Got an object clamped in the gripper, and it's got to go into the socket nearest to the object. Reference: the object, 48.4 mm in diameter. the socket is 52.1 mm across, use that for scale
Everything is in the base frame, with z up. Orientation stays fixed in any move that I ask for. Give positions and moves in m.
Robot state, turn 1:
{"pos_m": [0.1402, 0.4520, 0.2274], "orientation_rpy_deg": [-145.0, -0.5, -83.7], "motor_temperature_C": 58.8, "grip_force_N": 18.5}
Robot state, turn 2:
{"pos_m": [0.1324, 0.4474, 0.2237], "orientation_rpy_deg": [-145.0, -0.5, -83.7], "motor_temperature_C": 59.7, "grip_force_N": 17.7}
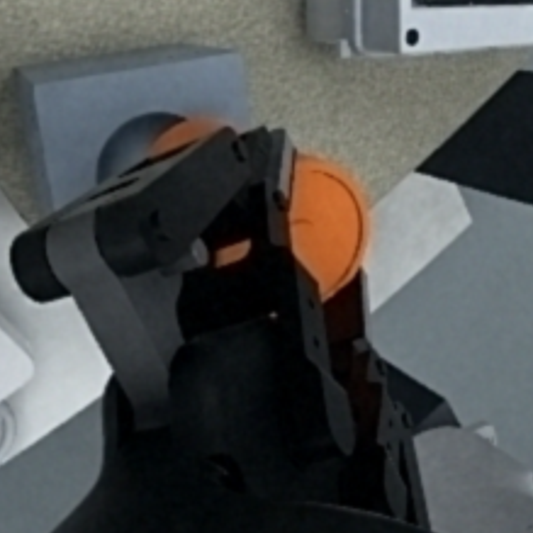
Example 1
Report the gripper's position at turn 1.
[0.1402, 0.4520, 0.2274]

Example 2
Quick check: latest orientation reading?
[-145.0, -0.5, -83.7]

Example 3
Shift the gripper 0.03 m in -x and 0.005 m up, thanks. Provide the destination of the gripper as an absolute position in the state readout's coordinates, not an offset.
[0.1024, 0.4474, 0.2287]
